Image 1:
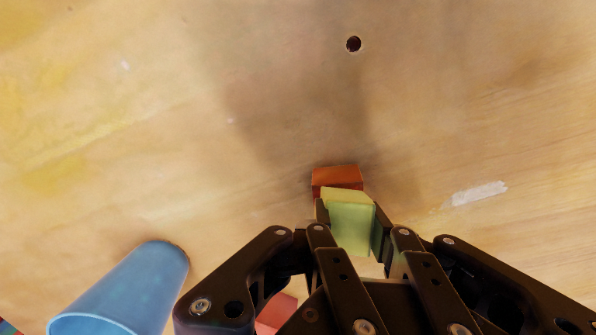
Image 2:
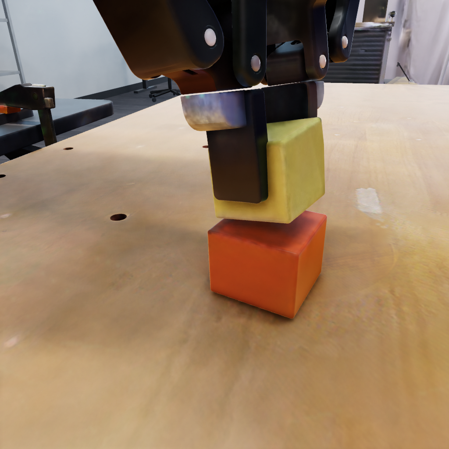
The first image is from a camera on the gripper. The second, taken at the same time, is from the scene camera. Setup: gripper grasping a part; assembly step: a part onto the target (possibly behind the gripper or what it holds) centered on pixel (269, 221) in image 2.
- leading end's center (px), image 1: (340, 210)
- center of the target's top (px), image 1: (338, 204)
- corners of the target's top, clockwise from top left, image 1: (310, 185), (363, 180), (365, 223), (316, 227)
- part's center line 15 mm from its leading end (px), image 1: (341, 219)
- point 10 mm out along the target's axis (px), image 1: (339, 213)
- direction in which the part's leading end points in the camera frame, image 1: [0.11, -0.21, 0.97]
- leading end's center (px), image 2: (270, 206)
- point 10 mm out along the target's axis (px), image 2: (270, 198)
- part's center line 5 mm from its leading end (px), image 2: (268, 194)
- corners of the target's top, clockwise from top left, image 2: (204, 231), (248, 197), (328, 213), (298, 254)
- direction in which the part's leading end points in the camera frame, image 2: [0.21, 0.91, 0.35]
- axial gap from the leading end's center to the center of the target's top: 0.006 m
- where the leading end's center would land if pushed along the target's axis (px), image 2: (270, 221)
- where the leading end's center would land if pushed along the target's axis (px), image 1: (339, 205)

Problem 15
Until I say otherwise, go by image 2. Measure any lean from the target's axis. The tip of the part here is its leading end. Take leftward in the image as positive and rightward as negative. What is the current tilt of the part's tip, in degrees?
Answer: -12.2°

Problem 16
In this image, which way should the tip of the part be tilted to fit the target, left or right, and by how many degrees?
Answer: Left, 12.2 degrees

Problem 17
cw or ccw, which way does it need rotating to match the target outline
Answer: ccw

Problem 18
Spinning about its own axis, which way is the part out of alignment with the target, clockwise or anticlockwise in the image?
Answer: It's out clockwise.

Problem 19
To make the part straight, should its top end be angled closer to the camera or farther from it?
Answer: It should be angled closer to the camera.

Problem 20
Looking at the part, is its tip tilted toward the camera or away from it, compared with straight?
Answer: toward
